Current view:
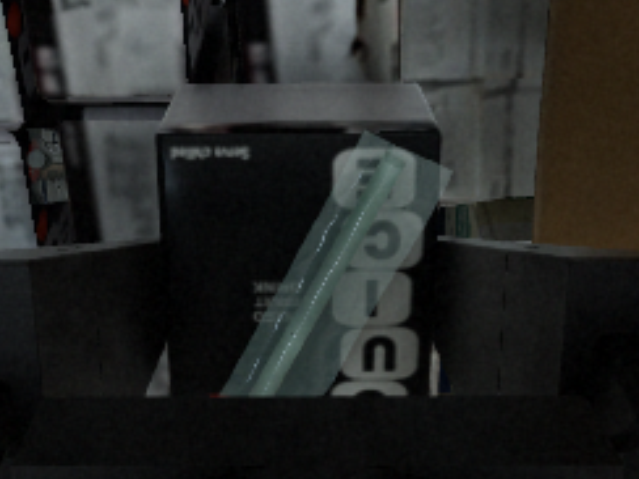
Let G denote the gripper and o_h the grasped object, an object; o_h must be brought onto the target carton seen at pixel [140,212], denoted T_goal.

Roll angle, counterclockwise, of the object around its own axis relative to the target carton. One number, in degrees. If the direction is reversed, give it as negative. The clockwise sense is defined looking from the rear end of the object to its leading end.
0

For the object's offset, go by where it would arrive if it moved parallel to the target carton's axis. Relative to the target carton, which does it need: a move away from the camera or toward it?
away

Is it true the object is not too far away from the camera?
Yes

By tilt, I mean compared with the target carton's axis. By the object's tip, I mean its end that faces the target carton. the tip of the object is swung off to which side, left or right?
right

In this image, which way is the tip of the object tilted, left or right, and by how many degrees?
Right, 2 degrees

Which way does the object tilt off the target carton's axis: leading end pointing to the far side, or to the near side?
far side

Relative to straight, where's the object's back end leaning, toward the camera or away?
It's leaning toward the camera.
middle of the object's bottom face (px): (299, 223)
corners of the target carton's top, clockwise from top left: (51, 112), (205, 112), (218, 301), (83, 300)
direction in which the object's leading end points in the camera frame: [0.02, -0.33, 0.94]
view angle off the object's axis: 23°
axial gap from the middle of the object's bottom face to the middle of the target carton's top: 9.6 mm
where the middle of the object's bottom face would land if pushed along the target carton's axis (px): (299, 197)
